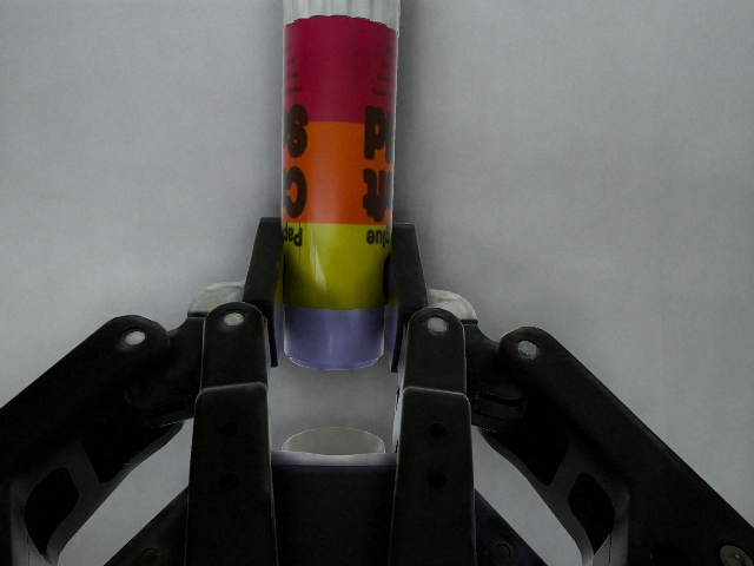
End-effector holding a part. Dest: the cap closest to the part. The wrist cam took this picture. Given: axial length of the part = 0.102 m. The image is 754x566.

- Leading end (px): (334, 358)
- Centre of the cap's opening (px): (333, 445)
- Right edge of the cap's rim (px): (381, 445)
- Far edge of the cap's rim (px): (333, 428)
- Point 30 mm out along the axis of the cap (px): (334, 341)
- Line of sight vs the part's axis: 75.4 deg
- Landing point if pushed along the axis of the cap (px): (333, 448)
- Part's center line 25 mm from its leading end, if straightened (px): (334, 267)

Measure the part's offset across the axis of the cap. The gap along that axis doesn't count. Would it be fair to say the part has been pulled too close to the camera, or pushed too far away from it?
pulled

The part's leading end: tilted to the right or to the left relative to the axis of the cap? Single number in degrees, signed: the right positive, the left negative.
-0.8
